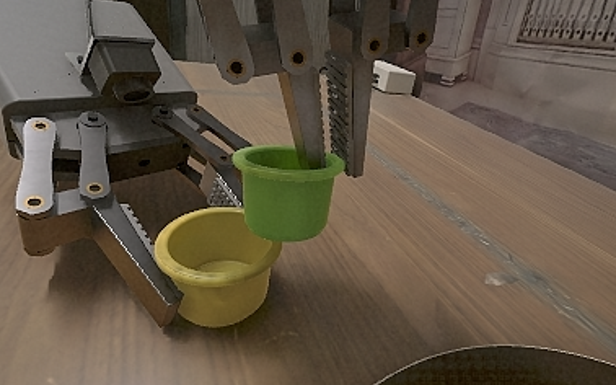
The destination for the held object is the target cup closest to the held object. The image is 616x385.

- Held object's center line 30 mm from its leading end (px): (290, 165)
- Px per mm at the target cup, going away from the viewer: 1.3
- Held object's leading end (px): (286, 224)

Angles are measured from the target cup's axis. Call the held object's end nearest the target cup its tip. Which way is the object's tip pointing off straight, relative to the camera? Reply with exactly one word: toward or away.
toward

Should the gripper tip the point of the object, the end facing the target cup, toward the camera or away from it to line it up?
Away from it

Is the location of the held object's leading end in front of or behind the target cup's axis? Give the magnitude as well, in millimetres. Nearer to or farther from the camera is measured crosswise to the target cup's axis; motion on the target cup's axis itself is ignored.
Behind, 4.4 mm
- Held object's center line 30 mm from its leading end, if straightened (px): (292, 169)

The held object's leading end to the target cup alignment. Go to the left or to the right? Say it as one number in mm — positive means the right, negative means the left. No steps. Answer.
-29.1

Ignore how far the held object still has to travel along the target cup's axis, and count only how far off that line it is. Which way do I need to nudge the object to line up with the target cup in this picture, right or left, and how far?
Left, 29.1 mm
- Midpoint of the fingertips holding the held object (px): (329, 164)
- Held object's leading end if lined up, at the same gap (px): (222, 229)
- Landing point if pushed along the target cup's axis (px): (285, 232)
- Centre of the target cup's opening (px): (222, 237)
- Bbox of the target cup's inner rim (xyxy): [166, 210, 273, 271]

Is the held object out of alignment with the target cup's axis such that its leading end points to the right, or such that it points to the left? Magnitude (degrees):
Right, 1°
